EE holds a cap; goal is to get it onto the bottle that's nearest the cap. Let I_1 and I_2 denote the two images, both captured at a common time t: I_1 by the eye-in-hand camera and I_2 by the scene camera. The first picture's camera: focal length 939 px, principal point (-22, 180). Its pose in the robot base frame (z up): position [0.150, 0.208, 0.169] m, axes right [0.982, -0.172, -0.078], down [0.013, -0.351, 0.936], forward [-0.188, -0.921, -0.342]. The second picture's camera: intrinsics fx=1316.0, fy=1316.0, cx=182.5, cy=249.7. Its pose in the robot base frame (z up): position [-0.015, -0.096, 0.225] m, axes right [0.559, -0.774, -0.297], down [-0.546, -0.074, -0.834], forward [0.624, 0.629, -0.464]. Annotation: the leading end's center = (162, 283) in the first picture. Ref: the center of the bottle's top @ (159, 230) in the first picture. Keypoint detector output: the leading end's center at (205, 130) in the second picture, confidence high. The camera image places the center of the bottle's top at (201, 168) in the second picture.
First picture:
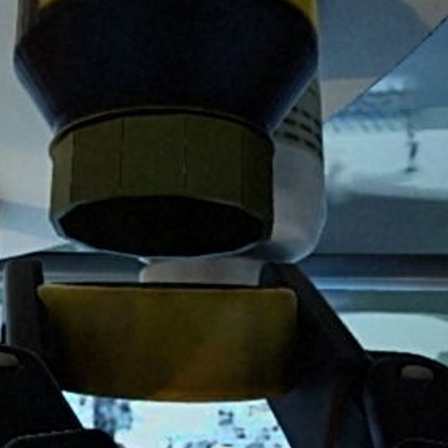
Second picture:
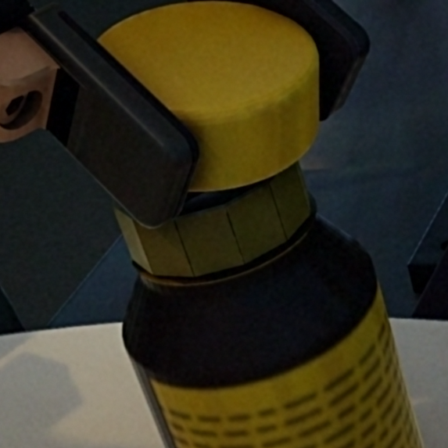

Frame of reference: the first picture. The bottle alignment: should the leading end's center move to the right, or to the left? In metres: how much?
0.0005 m left
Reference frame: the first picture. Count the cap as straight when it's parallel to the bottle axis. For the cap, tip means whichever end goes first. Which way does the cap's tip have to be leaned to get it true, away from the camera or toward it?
Away
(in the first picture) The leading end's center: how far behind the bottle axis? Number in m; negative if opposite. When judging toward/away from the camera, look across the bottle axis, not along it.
+0.0035
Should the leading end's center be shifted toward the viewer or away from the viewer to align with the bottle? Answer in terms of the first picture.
Toward
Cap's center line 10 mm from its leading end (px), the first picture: (161, 345)
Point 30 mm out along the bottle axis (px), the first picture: (157, 418)
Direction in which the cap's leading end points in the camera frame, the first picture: [0.02, -1.00, 0.08]
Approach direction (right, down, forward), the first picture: [0.08, -0.94, 0.34]
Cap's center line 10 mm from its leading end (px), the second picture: (201, 83)
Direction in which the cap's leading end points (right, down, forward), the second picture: [0.07, 0.78, 0.62]
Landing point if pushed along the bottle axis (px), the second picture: (217, 168)
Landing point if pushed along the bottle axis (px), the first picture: (162, 236)
